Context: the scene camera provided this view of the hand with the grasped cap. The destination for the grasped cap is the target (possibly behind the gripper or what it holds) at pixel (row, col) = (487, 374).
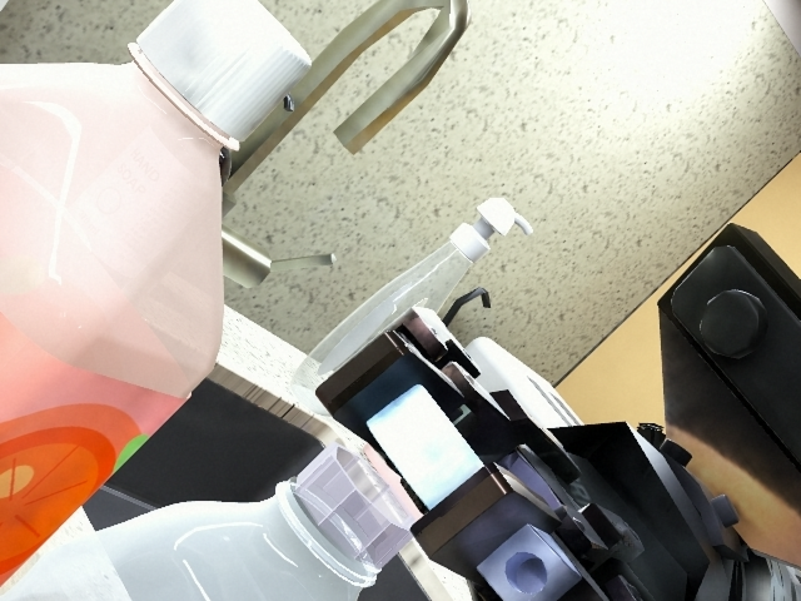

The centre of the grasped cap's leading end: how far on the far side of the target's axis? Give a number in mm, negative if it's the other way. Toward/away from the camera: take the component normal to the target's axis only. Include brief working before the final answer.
Leading end at [412, 483], target at [374, 487]
Gap along the axis ≈ 7.4 mm
Pushed straight on, it lands at [387, 507]
Its miss has a component of 4.1 px towards the camera
Scale that way ≈ 1.07 px/mm
Offset = 4.1 / 1.07 = 3.8 mm
Answer: -3.8
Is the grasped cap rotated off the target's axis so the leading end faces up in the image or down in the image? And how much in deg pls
up, 6°
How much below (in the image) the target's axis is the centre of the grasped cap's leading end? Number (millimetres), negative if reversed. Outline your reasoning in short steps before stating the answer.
Leading end at [412, 483], target at [374, 487]
Gap along the axis ≈ 7.4 mm
Pushed straight on, it lands at [387, 507]
Its miss has a component of 24.1 px down in the image
Scale that way ≈ 4.72 px/mm
Offset = 24.1 / 4.72 = 5.1 mm
Answer: +5.1
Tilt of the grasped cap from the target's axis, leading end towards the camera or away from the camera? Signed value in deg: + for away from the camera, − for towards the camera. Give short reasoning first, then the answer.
Leading end at [412, 483]
10 mm back along its center line: [449, 454]
If it were straight, that would be at [445, 451]
The difference has a component of 1.4 px away from the camera
At about 0.85 px/mm, that's 1.4 / 0.85 = 1.6 mm
Its back end leans asin(1.6 / 10) = 9° that way, so its leading end points towards the camera
Answer: -9
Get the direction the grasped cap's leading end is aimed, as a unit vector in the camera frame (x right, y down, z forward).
[-0.79, 0.61, -0.02]
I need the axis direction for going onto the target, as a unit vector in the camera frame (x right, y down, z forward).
[-0.70, 0.70, 0.14]
